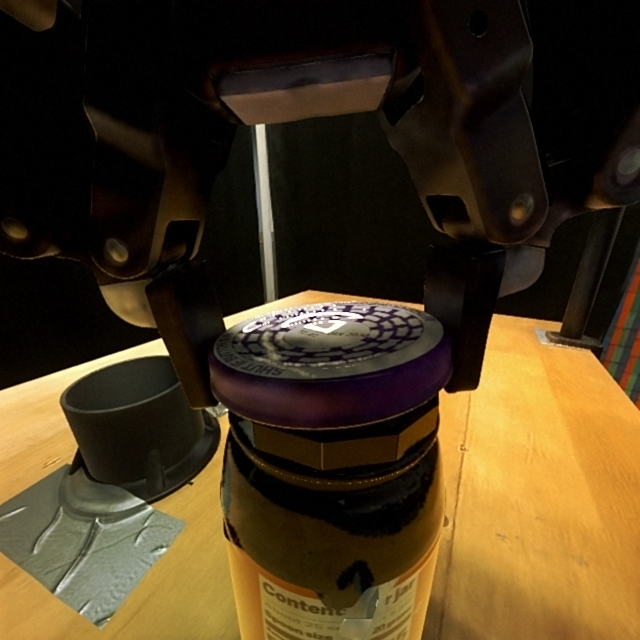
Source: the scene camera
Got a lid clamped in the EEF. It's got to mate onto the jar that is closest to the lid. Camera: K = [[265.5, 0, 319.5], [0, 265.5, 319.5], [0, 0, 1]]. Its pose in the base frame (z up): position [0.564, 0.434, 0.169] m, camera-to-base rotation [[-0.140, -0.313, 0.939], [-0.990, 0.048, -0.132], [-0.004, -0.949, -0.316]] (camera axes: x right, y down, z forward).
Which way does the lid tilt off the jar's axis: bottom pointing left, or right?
right
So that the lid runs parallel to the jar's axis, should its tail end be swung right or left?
right
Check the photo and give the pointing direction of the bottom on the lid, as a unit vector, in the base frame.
[-0.05, -0.08, -1.00]
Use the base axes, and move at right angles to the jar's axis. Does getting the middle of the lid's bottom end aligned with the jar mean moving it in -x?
yes
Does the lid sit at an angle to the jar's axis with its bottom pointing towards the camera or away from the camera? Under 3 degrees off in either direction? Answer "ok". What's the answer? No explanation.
ok
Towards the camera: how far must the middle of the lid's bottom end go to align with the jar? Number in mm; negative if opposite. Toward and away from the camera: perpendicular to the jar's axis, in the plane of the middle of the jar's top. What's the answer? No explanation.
1
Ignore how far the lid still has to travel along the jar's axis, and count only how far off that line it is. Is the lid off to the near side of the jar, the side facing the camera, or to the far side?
far
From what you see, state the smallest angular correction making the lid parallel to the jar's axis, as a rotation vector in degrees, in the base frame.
[5, -3, 0]
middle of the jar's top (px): [332, 367]
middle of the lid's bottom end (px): [328, 355]
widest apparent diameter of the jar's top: 212 px
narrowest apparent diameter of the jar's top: 110 px
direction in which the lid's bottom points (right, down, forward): [0.09, 0.96, 0.28]
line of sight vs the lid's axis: 66 degrees
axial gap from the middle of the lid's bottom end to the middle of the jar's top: 3 mm
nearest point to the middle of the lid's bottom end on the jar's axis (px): [332, 357]
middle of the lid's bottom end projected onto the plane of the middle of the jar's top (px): [328, 365]
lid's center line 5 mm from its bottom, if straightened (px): [328, 339]
